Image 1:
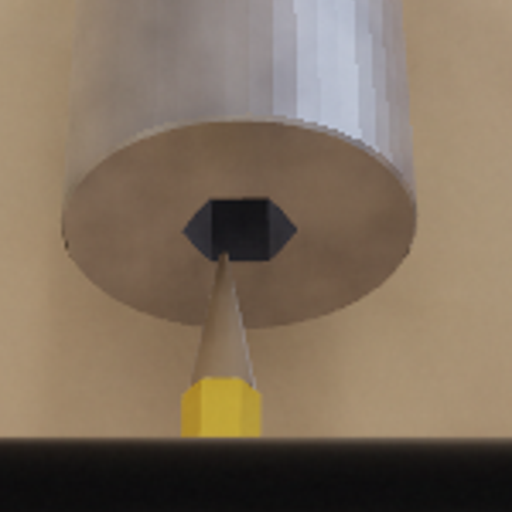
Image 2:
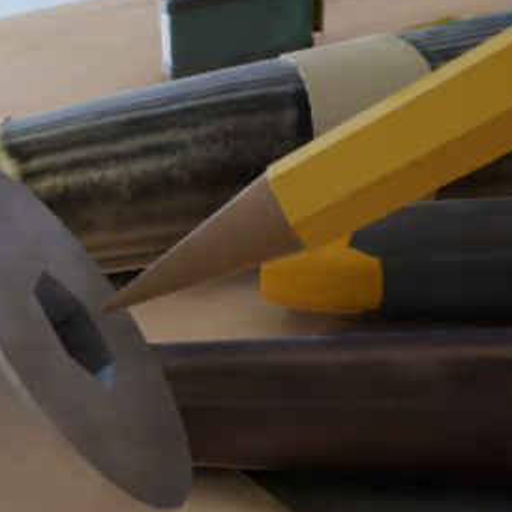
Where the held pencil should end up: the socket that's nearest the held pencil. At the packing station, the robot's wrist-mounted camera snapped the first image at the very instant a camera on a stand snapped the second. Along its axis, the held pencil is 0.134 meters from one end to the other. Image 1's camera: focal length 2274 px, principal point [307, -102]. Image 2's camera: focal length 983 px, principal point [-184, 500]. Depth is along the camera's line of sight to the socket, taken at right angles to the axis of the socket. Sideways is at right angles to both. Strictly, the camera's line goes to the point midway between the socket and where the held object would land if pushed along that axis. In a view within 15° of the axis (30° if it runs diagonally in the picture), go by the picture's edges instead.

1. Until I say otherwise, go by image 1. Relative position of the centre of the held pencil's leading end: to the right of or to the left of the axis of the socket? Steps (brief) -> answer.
Leading end at [223, 254], socket at [239, 230]
Gap along the axis ≈ 3.4 mm
Pushed straight in, it lands at [223, 228]
Its miss has a component of 16.0 px to the left
Scale that way ≈ 9.53 px/mm
Offset = 16.0 / 9.53 = 1.7 mm
Answer: Left
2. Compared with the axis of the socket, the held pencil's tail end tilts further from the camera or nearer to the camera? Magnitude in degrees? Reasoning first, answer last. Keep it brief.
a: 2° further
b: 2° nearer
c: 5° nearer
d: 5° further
Leading end at [223, 254]
10 mm back along its center line: [222, 340]
If it were straight, that would be at [223, 335]
The difference has a component of 4.8 px further from the camera
At about 5.57 px/mm, that's 4.8 / 5.57 = 0.9 mm
Its tail end leans asin(0.9 / 10) = 5° that way, so its leading end points nearer to the camera
Answer: d
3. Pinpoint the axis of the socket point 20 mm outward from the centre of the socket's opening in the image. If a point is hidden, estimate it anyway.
[240, 394]
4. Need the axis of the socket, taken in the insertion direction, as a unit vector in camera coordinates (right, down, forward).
[-0.02, -0.71, 0.70]
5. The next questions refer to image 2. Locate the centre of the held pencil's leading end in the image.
[103, 310]
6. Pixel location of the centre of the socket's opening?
[76, 328]
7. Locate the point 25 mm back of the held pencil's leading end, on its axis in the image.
[411, 143]
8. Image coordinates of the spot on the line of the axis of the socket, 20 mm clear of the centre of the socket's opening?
[287, 188]
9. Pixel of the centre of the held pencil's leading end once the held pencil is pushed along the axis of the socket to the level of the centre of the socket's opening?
[71, 331]
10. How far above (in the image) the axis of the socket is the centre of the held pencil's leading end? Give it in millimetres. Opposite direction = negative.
0.0
